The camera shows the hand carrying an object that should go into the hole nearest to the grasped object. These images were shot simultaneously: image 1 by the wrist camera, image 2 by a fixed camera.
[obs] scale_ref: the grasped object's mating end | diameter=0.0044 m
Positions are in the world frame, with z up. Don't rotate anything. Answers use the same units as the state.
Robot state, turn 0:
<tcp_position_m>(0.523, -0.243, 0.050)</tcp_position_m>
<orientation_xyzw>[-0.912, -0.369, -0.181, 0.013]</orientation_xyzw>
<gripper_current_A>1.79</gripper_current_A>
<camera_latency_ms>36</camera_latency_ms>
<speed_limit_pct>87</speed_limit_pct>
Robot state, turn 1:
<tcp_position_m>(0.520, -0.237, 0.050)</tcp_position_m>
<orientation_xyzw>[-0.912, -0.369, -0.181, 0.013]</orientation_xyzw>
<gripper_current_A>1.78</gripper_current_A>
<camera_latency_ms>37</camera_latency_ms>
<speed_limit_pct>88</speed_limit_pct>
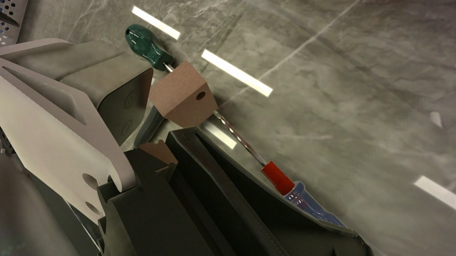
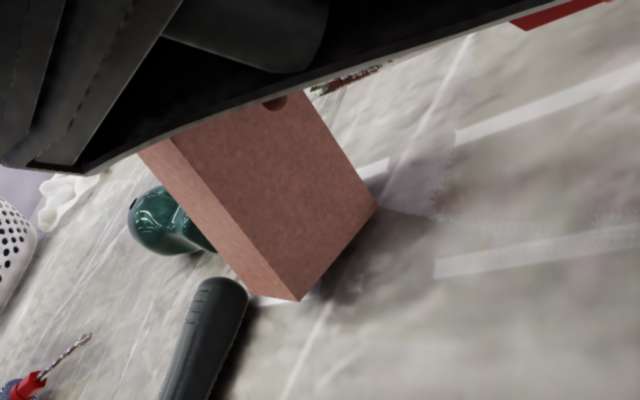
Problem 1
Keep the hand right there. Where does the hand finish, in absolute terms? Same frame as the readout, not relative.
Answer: (0.520, -0.237, 0.050)
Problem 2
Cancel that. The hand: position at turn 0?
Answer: (0.523, -0.243, 0.050)
